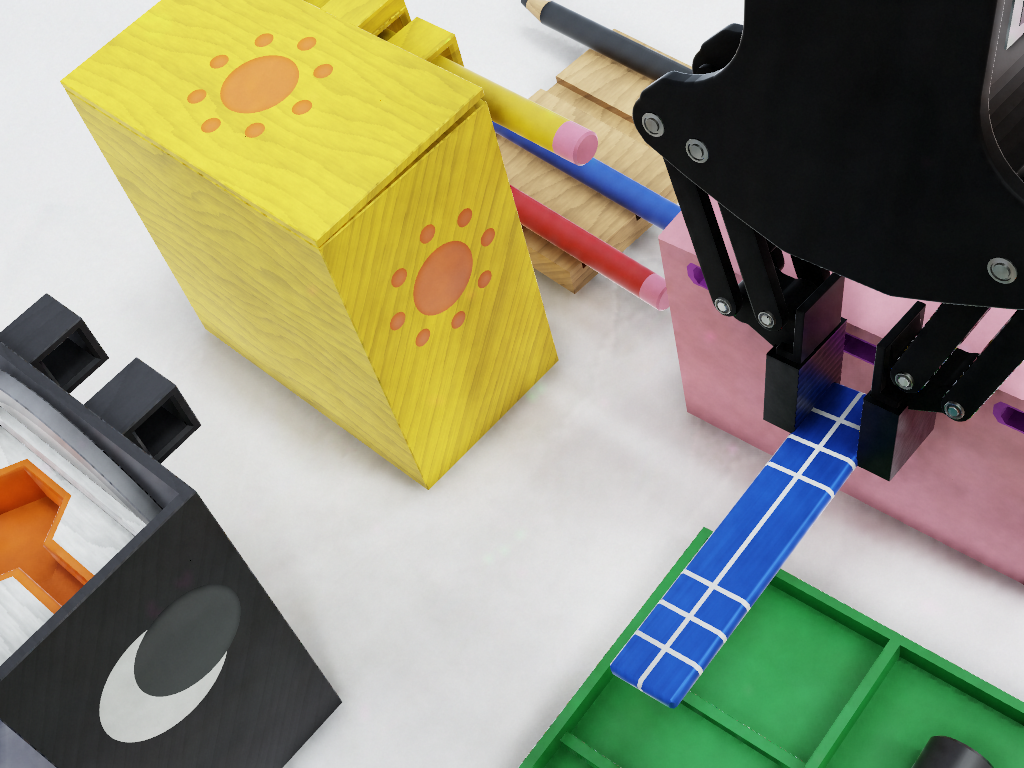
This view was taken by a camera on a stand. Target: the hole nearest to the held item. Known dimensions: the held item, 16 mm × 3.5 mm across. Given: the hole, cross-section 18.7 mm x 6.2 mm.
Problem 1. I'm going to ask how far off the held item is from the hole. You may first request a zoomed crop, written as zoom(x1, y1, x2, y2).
zoom(714, 270, 1024, 580)
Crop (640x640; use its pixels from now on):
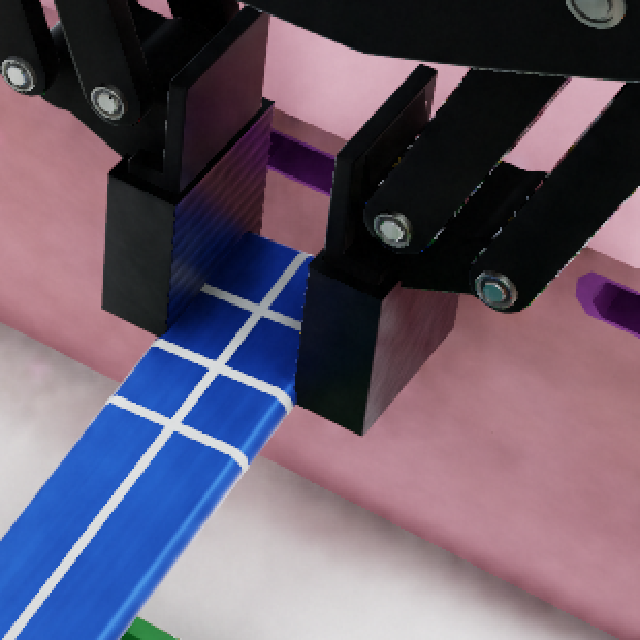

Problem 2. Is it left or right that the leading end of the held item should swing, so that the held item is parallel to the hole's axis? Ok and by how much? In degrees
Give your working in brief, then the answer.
Leading end at [310, 258]
50 mm back along its center line: [32, 623]
If it were straight, that would be at [35, 622]
The difference has a component of 2.1 px left
At about 10.65 px/mm, that's 2.1 / 10.65 = 0.2 mm
Its rear end leans asin(0.2 / 50) = 0° that way
Answer: 0°

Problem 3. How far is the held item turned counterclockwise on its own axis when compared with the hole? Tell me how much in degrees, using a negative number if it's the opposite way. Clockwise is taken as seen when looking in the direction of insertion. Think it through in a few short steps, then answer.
Across its leading end, its midline runs from [243, 232] to [380, 285]
Matched to the hole, that would run from [242, 226] to [380, 292]
So it's rolled about 8° counterclockwise
Answer: 8

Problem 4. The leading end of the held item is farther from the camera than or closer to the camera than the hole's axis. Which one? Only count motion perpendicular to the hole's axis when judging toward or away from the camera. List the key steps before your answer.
Leading end at [310, 258], hole at [334, 177]
Gap along the axis ≈ 10.9 mm
Pushed straight in, it lands at [365, 185]
Its miss has a component of 11.8 px closer to the camera
Scale that way ≈ 5.17 px/mm
Offset = 11.8 / 5.17 = 2.3 mm
Answer: Closer

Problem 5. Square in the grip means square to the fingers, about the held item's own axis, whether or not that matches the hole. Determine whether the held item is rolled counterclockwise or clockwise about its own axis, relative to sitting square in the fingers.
Counterclockwise

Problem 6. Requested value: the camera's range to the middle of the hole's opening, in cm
31.3 cm

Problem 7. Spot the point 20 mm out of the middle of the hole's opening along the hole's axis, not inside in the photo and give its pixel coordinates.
[231, 312]
